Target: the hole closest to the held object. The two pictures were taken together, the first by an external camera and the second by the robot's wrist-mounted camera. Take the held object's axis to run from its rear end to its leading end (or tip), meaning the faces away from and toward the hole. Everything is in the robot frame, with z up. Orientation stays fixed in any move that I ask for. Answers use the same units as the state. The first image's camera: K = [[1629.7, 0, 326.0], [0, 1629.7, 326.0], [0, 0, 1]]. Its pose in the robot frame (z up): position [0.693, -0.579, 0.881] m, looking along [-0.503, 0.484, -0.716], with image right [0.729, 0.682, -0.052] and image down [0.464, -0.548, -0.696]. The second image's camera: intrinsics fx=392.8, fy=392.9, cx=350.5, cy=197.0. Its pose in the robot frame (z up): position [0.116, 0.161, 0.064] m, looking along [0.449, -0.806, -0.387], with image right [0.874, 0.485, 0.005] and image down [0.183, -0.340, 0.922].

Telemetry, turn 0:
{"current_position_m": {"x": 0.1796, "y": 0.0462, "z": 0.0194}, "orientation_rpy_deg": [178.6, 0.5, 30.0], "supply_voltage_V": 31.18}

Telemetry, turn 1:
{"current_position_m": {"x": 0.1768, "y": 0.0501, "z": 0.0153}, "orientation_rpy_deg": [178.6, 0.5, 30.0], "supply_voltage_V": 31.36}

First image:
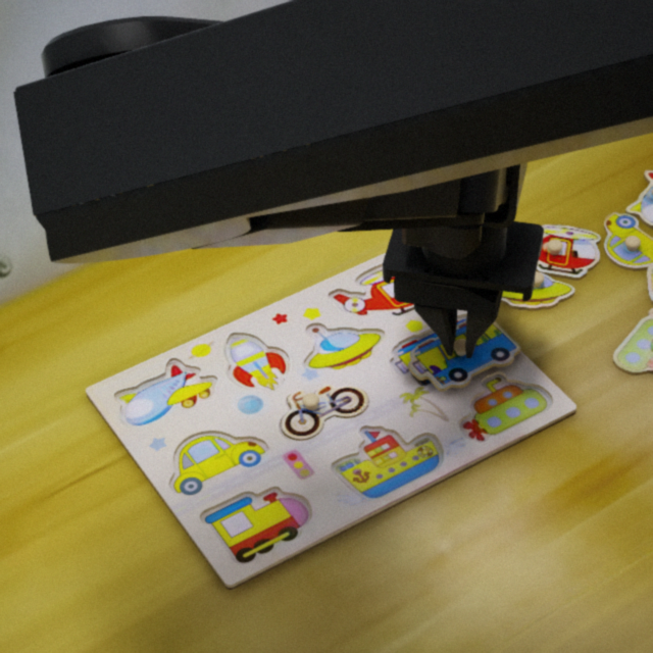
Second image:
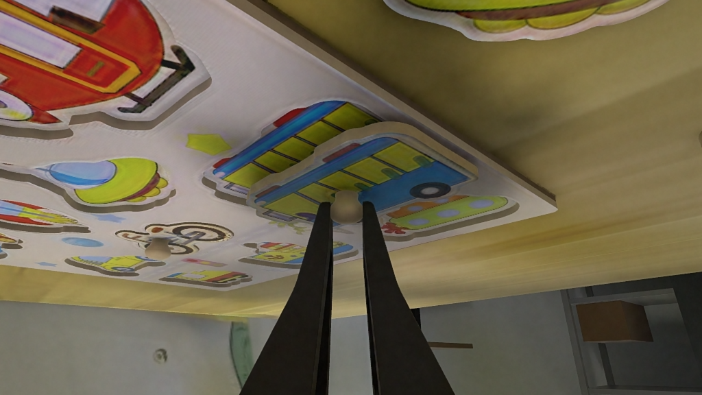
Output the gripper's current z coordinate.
0.0153 m
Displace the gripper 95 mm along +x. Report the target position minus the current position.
{"x": 0.0950, "y": 0.0000, "z": 0.0000}
